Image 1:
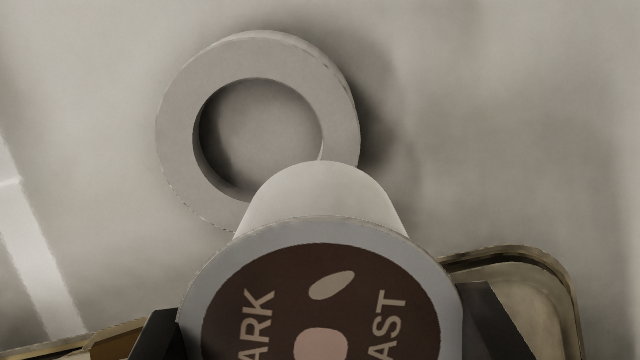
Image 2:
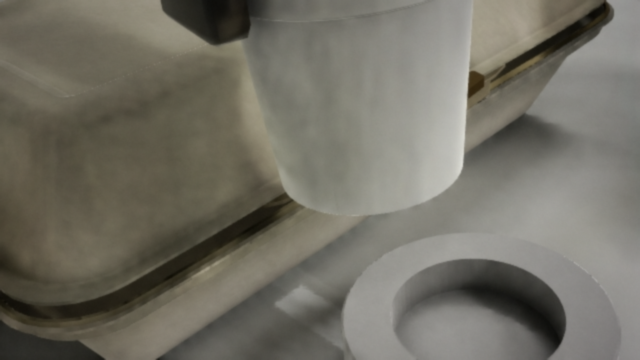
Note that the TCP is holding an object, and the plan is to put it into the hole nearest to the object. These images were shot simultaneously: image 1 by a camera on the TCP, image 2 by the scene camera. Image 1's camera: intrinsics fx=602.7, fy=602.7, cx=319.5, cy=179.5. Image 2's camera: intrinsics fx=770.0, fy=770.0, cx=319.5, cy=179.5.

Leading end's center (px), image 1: [320, 229]
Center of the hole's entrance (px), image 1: [257, 142]
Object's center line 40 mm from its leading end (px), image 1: [320, 333]
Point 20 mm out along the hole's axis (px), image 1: [250, 161]
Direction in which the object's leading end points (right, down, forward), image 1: [0.00, -0.40, 0.92]
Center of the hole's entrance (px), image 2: [476, 313]
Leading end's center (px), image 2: [371, 167]
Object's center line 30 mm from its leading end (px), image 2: [354, 24]
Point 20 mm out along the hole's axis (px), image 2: [478, 244]
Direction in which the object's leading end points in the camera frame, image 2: [0.13, 0.87, 0.47]
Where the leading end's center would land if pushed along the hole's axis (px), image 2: [381, 320]
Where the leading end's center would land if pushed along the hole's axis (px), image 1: [320, 175]
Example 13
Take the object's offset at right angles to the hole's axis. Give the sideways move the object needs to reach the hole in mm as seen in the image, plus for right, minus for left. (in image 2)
+22 mm
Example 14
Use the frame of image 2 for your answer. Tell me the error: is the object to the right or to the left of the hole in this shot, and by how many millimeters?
To the left, 22 millimeters
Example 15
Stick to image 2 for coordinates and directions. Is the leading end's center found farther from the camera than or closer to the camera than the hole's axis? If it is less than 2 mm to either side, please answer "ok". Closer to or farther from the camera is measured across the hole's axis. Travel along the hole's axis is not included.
Closer
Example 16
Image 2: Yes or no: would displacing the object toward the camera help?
No
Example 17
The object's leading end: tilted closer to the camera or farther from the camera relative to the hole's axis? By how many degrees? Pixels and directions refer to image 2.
Closer, 4°
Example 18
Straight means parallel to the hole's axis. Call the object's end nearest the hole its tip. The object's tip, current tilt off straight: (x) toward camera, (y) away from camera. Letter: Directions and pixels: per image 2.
x
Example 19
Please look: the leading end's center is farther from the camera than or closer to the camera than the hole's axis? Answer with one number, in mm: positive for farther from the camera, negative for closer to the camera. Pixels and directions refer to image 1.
+7
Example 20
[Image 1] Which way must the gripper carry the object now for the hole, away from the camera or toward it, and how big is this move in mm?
Toward the camera, 7 mm.
